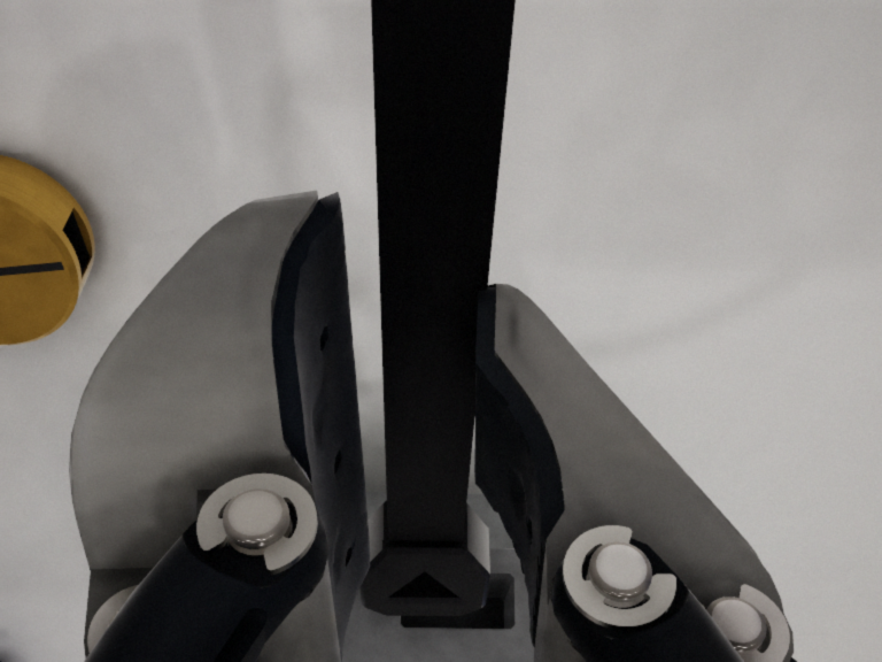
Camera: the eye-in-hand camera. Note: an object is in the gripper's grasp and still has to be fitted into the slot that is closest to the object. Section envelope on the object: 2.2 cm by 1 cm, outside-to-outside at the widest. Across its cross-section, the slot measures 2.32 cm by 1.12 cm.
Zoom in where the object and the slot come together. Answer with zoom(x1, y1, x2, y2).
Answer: zoom(280, 252, 690, 662)
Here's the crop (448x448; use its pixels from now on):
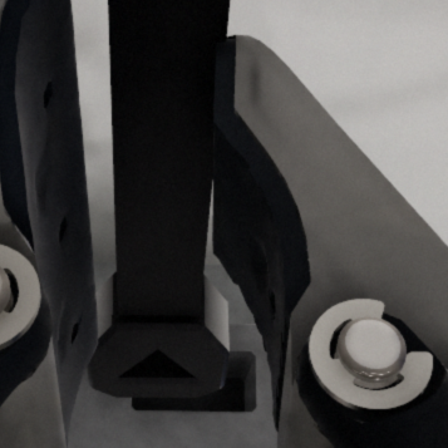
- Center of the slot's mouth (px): [193, 380]
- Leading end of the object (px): [156, 370]
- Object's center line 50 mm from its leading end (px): [161, 217]
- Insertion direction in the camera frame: [-0.03, 0.43, 0.90]

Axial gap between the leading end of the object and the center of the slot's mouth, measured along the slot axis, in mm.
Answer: Hard to tell from nearly end-on: probably 11 to 34 mm. A look from the side would settle it.
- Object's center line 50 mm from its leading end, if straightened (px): [163, 288]
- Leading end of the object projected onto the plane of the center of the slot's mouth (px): [154, 396]

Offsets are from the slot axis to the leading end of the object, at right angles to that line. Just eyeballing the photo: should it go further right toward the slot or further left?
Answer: It should go further right.

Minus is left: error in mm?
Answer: -7.3 mm

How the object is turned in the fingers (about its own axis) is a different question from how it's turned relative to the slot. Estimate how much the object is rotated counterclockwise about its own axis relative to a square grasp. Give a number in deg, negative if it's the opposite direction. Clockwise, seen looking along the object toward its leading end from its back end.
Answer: 0

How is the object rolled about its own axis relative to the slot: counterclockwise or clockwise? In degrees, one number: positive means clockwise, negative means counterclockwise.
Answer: -1

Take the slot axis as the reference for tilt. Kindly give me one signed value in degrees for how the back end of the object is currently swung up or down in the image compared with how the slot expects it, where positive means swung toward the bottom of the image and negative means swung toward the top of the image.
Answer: -11°

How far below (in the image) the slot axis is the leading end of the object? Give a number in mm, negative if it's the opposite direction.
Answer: 2.9

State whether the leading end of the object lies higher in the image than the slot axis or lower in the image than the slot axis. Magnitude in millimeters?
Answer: Lower, 2.9 mm
